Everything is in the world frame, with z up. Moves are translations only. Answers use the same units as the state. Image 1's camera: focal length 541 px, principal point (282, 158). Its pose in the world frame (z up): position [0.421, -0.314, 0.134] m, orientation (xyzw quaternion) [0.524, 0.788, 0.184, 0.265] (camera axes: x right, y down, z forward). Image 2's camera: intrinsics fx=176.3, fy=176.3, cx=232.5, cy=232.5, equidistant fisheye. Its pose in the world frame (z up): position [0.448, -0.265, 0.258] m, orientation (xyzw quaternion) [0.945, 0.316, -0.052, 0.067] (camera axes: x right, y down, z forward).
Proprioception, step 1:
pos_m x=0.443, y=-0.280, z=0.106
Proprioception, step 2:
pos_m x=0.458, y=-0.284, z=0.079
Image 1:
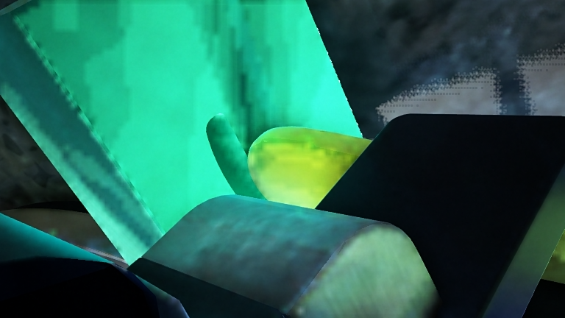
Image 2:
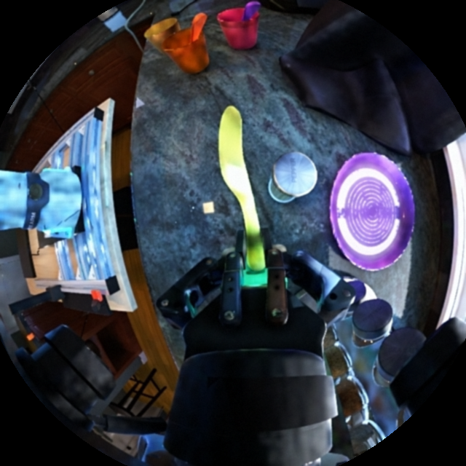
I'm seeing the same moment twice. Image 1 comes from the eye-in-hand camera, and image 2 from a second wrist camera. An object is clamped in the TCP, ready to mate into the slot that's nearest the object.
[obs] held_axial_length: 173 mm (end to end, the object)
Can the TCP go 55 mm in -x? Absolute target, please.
x=0.403, y=-0.284, z=0.079
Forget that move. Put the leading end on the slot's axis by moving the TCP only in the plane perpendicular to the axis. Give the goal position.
x=0.456, y=-0.288, z=0.082
